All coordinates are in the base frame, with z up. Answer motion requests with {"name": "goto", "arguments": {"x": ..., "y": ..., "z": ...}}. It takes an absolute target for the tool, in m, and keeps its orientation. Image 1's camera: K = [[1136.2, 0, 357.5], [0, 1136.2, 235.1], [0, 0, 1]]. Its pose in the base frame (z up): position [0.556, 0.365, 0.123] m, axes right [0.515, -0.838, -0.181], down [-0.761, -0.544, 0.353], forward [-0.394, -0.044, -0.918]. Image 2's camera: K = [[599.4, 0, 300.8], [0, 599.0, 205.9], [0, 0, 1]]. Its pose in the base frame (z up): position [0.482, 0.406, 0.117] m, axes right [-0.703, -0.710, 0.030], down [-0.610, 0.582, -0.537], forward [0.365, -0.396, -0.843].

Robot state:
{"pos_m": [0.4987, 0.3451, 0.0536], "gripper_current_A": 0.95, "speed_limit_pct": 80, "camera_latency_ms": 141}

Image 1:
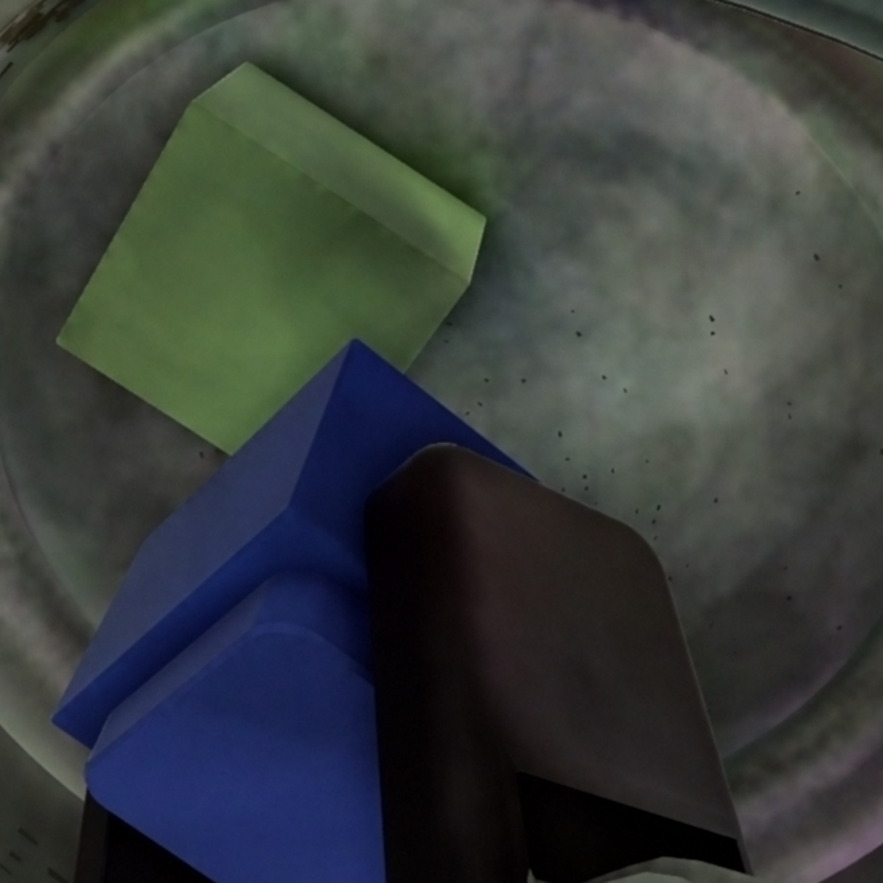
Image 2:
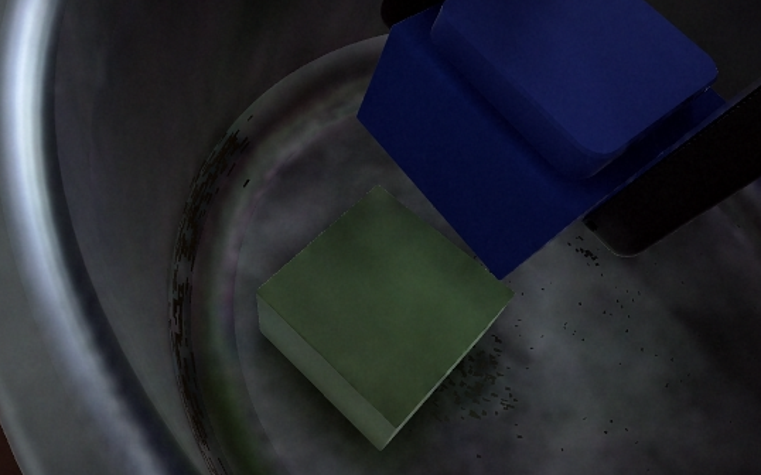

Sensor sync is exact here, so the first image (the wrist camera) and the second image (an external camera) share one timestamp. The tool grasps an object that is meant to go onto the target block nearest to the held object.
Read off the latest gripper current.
0.95 A
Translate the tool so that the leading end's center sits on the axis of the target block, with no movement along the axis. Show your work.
Now at [0.4987, 0.3451, 0.0536]
Move by [0.0002, 0.0206, 0.0000]
x: 0.4987 + 0.0002 = 0.4989
y: 0.3451 + 0.0206 = 0.3657
z: 0.0536 + 0.0000 = 0.0536
Answer: {"name": "goto", "arguments": {"x": 0.4989, "y": 0.3657, "z": 0.0536}}
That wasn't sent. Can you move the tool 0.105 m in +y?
{"name": "goto", "arguments": {"x": 0.4987, "y": 0.4501, "z": 0.0536}}
